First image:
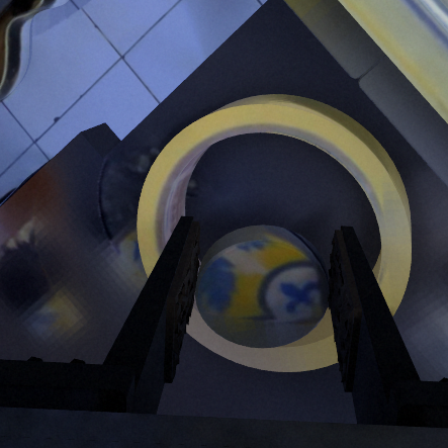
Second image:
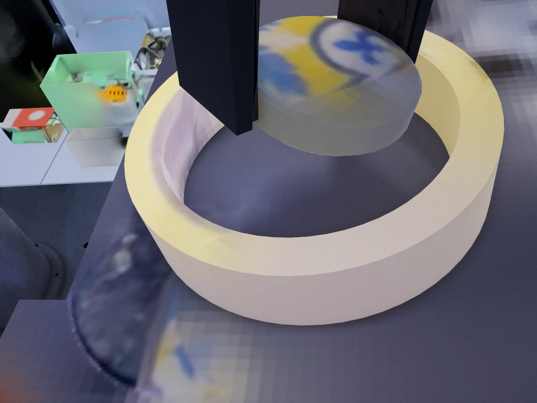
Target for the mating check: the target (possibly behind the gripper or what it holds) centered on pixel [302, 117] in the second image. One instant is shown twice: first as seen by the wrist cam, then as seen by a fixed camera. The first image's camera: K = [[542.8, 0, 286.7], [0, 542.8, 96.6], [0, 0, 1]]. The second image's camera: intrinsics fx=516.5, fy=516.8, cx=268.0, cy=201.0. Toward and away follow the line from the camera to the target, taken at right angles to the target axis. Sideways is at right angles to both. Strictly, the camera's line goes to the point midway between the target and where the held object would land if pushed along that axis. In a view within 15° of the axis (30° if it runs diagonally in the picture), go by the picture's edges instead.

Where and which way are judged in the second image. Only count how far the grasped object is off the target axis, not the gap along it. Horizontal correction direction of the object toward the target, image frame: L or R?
L
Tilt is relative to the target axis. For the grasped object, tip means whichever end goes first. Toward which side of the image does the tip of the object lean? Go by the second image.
Left
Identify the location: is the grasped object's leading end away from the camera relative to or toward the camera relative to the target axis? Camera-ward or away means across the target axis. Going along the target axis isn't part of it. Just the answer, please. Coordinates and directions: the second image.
Toward
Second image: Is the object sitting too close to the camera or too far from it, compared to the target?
Too close
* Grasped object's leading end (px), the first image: (263, 276)
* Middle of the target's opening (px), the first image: (266, 243)
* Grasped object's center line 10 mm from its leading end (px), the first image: (262, 296)
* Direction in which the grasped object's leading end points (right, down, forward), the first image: [-0.02, -0.35, 0.94]
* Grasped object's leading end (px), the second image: (322, 100)
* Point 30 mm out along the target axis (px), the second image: (285, 17)
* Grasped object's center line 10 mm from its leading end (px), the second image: (330, 66)
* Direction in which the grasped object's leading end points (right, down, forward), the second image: [-0.12, 0.65, 0.75]
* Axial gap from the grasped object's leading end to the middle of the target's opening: 9.0 mm
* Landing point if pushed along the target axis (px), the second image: (326, 127)
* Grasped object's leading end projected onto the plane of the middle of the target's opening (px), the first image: (269, 264)
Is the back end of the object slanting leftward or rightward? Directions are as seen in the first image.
It slants rightward.
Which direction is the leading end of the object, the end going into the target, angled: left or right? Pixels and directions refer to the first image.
left
